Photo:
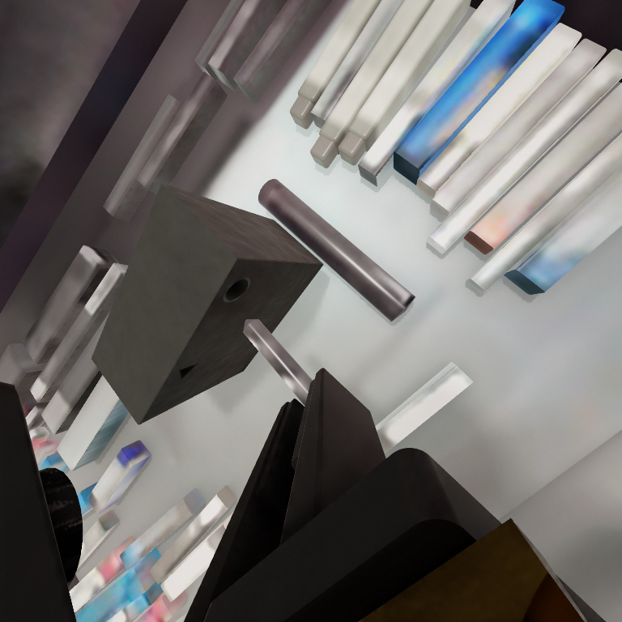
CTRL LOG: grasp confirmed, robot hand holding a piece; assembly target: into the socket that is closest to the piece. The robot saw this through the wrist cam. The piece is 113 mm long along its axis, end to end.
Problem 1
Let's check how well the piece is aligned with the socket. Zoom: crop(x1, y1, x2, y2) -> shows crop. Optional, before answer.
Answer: crop(210, 250, 330, 370)
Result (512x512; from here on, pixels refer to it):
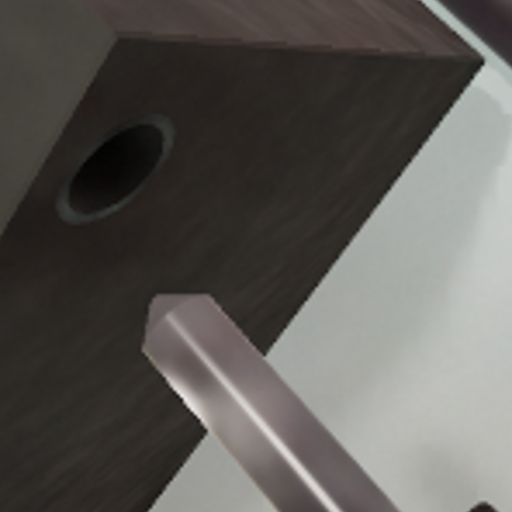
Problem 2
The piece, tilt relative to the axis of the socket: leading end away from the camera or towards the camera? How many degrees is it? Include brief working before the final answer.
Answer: If it were straight, the piece would be seen about 68° from end-on
It's seen about 68° from end-on
Its back end leans 68 - 68 = 0°
Answer: 0°
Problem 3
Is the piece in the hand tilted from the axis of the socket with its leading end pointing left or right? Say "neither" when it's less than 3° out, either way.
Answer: neither
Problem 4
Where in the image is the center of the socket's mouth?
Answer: [117, 169]
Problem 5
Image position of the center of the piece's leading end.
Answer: [155, 299]
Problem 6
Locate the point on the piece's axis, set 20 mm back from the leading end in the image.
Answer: [291, 456]
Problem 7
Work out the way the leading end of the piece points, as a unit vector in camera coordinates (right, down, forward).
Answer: [-0.67, -0.70, 0.24]
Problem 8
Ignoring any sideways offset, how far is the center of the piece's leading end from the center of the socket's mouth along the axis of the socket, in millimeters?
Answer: 11.6 mm
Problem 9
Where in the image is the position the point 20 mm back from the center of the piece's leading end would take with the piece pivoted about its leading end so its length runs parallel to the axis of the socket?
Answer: [297, 450]
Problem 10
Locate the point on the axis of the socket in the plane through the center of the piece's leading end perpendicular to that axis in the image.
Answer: [196, 251]
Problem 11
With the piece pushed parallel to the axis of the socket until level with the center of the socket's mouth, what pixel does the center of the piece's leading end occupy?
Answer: [77, 216]
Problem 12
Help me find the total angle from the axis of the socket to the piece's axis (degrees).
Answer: 2°
